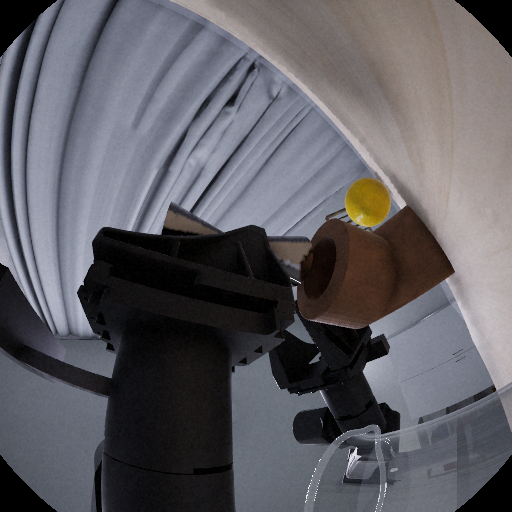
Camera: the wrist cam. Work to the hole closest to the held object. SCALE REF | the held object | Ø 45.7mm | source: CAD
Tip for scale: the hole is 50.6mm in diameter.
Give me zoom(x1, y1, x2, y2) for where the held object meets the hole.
zoom(40, 120, 350, 430)
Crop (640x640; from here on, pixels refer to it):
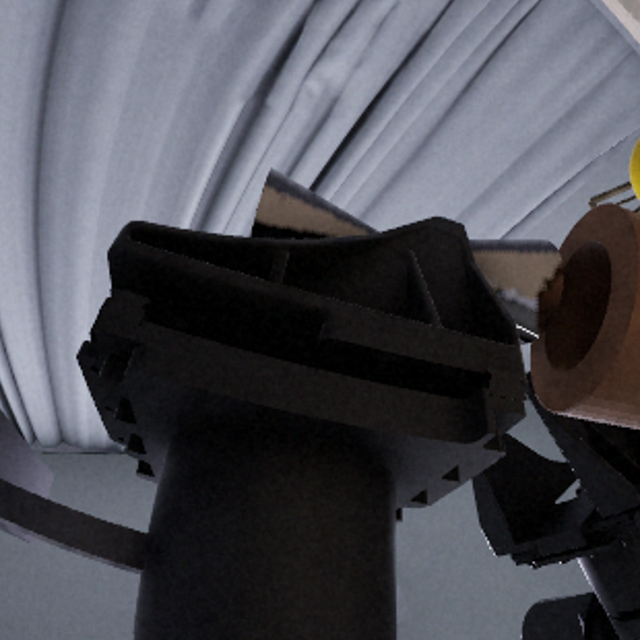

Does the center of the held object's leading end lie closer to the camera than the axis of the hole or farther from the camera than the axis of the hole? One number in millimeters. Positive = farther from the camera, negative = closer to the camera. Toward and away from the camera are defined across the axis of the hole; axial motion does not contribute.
29.2

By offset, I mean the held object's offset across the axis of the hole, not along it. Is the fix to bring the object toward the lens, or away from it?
Toward the lens, 29.2 mm.

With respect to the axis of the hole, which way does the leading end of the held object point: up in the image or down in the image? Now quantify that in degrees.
2 degrees up

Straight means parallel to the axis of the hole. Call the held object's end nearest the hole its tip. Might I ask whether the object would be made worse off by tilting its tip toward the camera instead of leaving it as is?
No

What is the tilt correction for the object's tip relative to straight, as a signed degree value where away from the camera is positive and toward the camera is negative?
-13°

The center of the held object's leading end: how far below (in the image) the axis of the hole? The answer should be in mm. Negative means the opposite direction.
-0.4
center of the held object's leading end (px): [531, 291]
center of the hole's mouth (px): [574, 305]
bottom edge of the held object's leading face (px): [517, 342]
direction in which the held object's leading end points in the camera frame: [0.90, 0.23, 0.37]
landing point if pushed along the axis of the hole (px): [548, 296]
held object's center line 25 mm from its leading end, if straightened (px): [476, 275]
